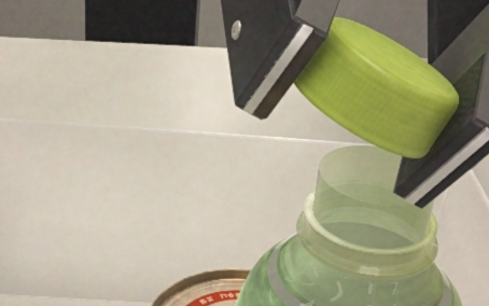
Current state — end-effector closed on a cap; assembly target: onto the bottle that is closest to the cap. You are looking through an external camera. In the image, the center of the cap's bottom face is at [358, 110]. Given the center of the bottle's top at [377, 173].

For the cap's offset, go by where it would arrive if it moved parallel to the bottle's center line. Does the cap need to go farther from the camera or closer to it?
Farther from the camera, by 15 mm.
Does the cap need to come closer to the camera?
No.
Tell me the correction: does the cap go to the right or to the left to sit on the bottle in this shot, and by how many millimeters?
To the right, 6 millimeters
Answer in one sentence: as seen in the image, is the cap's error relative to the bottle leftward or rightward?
Its error is leftward.
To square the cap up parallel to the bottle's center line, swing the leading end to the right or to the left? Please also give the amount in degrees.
Right, 23 deg
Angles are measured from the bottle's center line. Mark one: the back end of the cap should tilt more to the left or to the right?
left
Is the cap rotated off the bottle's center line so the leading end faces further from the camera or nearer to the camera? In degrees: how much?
Nearer, 9 deg
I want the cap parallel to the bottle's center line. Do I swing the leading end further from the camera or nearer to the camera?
Further
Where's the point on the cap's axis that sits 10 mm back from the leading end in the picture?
[387, 66]
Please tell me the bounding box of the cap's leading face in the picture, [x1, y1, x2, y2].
[289, 66, 426, 158]
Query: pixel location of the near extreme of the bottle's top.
[373, 204]
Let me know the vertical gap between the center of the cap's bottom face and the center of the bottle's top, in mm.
21 mm
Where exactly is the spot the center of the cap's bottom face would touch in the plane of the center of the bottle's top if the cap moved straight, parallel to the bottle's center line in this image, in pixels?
[342, 204]
